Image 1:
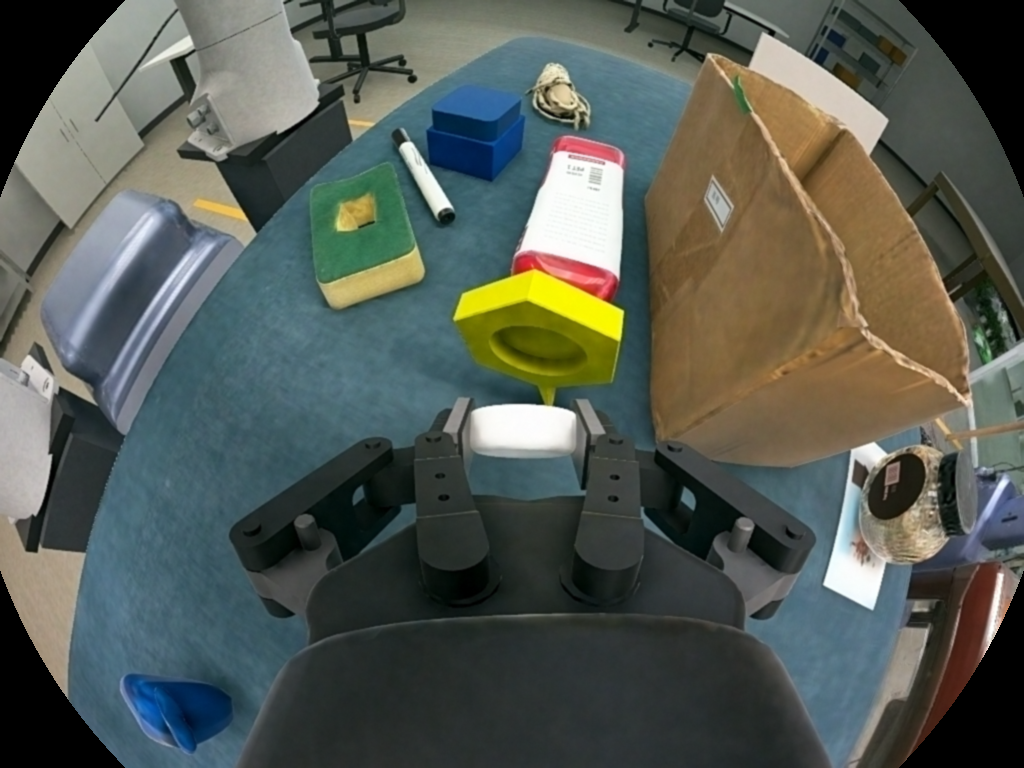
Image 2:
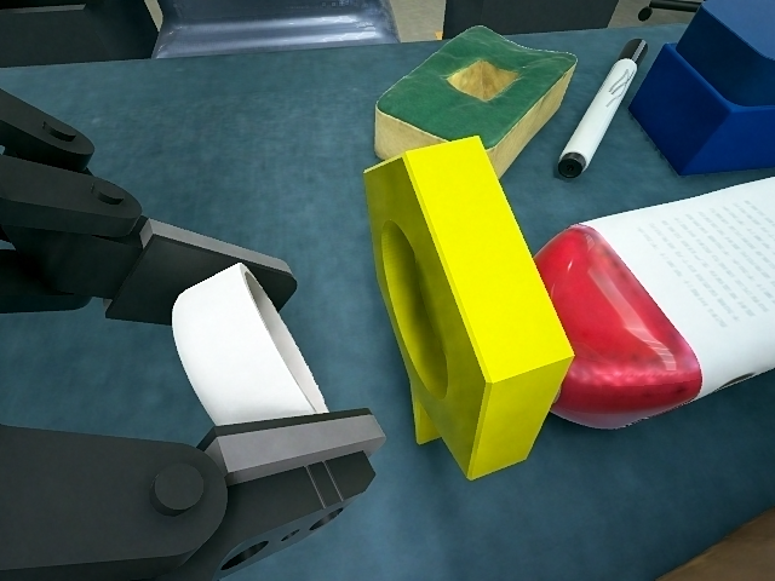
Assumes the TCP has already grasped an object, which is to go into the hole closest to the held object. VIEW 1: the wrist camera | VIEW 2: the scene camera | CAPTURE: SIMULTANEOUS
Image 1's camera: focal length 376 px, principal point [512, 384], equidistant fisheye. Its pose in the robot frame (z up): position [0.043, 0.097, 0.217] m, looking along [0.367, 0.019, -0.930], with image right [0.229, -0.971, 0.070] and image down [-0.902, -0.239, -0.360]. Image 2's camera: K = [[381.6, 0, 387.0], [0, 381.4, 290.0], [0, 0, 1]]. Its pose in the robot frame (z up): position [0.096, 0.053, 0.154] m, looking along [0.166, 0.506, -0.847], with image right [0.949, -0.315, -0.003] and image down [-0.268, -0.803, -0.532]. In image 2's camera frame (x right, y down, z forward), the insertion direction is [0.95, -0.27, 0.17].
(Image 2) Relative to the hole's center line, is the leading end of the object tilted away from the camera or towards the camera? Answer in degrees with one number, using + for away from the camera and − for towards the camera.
1
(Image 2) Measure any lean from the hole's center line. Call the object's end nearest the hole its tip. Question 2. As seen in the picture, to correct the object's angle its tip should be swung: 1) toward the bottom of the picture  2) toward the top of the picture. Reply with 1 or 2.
1
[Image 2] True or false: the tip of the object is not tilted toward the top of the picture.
False
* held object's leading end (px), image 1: [523, 416]
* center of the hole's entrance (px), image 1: [537, 353]
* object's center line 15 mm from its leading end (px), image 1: [522, 454]
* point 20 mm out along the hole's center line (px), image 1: [527, 397]
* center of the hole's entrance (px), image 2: [409, 310]
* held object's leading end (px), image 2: [288, 346]
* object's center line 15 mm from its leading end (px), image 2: [224, 382]
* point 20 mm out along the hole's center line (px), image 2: [325, 334]
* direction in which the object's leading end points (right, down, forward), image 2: [0.86, -0.47, 0.19]
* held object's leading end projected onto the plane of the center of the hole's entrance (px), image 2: [410, 310]
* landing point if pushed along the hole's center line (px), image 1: [538, 353]
